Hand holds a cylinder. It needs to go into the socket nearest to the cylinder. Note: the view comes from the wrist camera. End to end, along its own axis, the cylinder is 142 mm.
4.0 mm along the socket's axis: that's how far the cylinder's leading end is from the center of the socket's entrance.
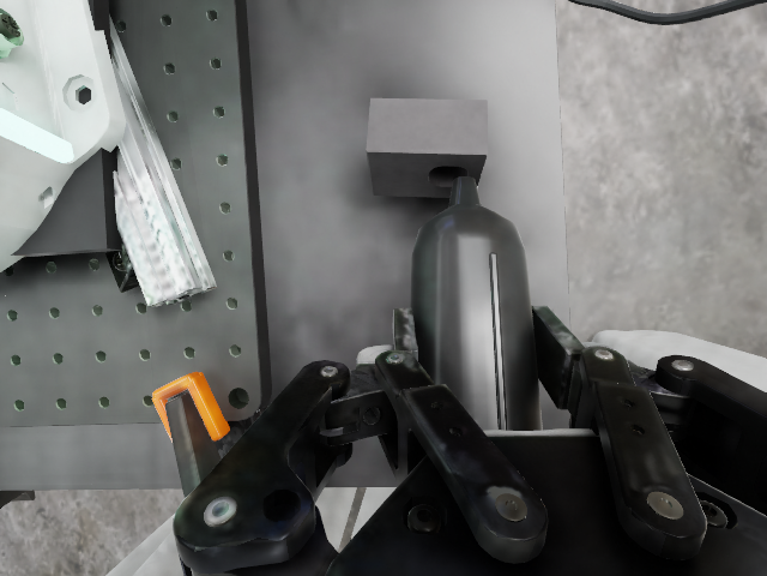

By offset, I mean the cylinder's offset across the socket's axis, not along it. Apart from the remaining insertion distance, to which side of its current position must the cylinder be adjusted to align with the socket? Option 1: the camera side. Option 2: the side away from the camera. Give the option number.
2
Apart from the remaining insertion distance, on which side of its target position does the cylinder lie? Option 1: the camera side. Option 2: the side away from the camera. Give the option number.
1
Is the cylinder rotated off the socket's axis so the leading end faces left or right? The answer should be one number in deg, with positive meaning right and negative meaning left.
-2
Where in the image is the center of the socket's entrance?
(448, 177)
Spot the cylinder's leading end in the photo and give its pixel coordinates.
(463, 182)
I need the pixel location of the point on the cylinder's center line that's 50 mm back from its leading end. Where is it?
(467, 292)
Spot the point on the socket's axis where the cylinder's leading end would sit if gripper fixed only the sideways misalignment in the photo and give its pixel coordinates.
(448, 184)
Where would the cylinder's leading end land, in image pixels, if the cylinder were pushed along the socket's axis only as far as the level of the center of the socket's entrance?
(463, 174)
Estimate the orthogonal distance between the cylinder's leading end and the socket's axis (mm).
7 mm
